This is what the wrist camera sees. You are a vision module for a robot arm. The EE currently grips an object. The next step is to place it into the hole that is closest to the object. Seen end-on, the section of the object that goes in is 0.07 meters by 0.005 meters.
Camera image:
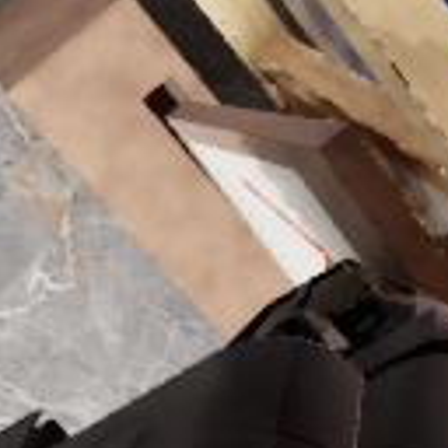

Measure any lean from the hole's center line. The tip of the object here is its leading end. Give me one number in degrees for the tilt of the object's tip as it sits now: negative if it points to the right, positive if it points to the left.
-2.5°
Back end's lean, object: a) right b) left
b
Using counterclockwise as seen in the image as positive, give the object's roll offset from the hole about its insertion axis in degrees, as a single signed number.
-4.2
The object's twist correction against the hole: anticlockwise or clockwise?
The twist correction is anticlockwise.
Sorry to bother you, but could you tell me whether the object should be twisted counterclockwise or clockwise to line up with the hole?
Counterclockwise
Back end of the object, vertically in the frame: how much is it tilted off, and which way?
12.2°, up
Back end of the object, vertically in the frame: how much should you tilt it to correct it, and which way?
12.2°, down
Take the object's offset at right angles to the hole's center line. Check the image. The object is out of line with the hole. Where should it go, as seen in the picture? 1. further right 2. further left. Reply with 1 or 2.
1
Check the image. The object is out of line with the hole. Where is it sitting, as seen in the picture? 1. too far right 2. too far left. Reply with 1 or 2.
2
